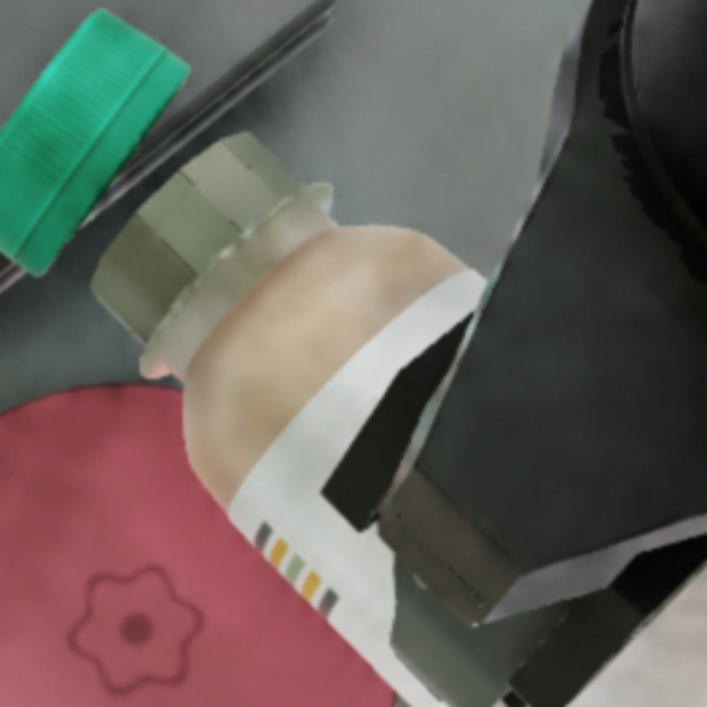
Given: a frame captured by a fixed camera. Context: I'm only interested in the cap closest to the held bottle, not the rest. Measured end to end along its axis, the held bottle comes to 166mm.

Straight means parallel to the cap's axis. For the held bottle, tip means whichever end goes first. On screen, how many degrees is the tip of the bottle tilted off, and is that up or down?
8°, up

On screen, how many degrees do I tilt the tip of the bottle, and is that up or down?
8°, down

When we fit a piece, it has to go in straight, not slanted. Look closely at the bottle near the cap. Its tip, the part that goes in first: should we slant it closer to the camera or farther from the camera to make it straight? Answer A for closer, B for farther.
A

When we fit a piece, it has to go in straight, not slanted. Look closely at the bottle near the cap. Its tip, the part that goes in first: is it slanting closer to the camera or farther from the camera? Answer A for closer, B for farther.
B

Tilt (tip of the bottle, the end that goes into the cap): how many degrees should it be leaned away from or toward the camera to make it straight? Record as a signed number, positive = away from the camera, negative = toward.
-15°
